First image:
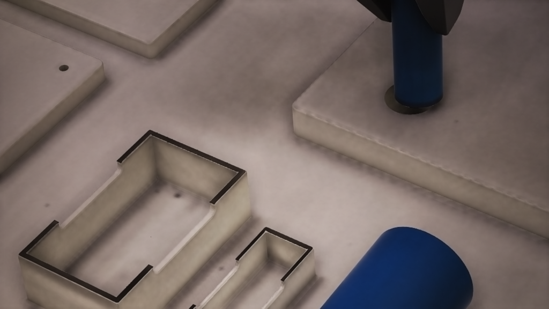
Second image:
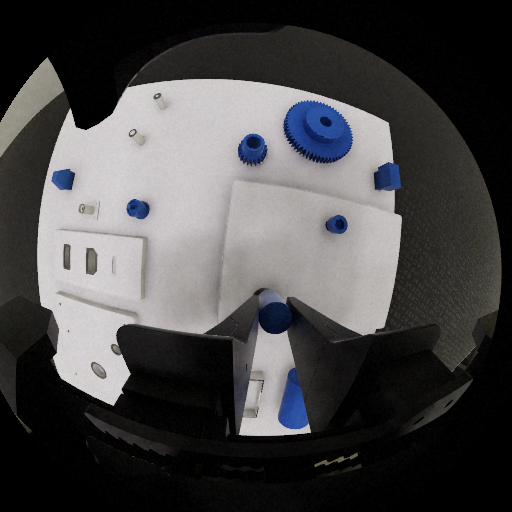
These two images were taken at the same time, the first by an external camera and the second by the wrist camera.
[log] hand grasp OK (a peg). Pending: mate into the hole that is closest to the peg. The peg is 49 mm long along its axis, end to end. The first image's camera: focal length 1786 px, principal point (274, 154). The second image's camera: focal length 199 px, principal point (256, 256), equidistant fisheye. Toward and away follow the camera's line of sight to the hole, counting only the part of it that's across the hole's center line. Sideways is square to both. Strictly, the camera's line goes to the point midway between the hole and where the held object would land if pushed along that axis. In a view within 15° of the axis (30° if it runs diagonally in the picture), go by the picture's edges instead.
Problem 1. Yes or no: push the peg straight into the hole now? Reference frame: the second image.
No. Swing the peg's tail end 8 degrees to the far side, pivoting on its leading end. Shift the peg 2.8 mm left and 1.7 mm to the near side. Then push it straight in.

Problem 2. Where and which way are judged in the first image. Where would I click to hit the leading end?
(418, 95)

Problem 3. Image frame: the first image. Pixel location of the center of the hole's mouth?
(410, 97)

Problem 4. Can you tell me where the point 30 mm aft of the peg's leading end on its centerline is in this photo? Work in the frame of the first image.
(416, 16)

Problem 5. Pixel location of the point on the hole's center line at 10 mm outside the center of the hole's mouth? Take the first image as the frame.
(410, 73)

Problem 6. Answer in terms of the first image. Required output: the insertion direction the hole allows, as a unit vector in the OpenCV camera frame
[0.06, 0.74, 0.67]

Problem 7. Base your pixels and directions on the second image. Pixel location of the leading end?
(268, 300)

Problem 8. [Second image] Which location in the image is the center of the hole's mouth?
(263, 299)

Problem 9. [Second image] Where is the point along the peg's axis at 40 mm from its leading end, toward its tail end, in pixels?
(274, 314)

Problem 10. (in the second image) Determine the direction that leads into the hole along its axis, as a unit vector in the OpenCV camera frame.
[-0.08, -0.08, 0.99]

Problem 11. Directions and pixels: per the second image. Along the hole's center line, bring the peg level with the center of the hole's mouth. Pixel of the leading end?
(268, 299)

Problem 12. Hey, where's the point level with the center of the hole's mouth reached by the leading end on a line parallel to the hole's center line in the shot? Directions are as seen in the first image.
(418, 100)
